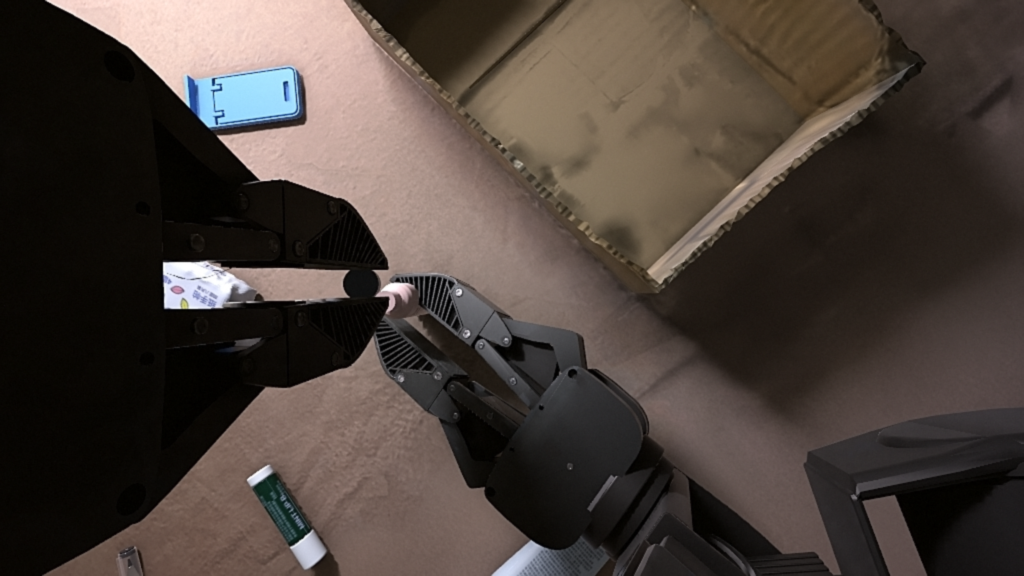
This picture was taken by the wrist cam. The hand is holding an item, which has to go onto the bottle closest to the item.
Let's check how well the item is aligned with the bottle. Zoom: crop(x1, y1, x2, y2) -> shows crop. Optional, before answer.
crop(310, 240, 410, 340)
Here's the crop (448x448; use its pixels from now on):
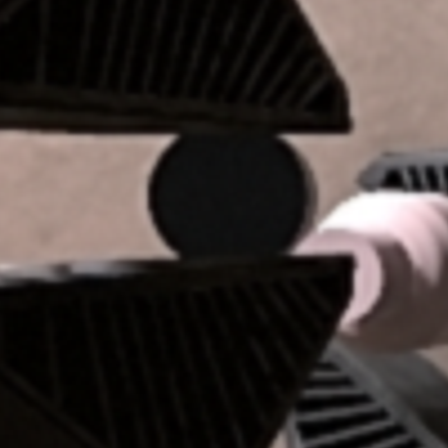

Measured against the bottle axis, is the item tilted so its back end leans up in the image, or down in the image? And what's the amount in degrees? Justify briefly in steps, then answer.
Leading end at (244, 197)
10 mm back along its center line: (233, 196)
If it were straight, that would be at (202, 196)
The difference has a component of 0.9 px down in the image
At about 9.83 px/mm, that's 0.9 / 9.83 = 0.1 mm
Its back end leans asin(0.1 / 10) = 1° that way, so its leading end points up in the image
Answer: 1 degree down

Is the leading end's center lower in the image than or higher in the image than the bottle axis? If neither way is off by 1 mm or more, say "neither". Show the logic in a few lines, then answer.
Leading end at (244, 197), bottle at (334, 276)
Gap along the axis ≈ 21.1 mm
Pushed straight on, it lands at (321, 200)
Its miss has a component of 75.8 px up in the image
Scale that way ≈ 8.49 px/mm
Offset = 75.8 / 8.49 = 8.9 mm
Answer: higher

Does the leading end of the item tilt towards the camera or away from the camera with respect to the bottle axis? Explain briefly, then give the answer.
If it were straight, the item would be seen about 24° from end-on
It's seen about 7° from end-on
Its back end leans 24 - 7 = 17° towards the camera, so its leading end points away from the camera
Answer: away

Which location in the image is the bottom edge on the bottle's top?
(335, 325)

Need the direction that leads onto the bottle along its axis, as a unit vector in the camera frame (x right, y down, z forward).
[0.08, 0.01, 1.00]

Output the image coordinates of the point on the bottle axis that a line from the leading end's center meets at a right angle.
(259, 281)
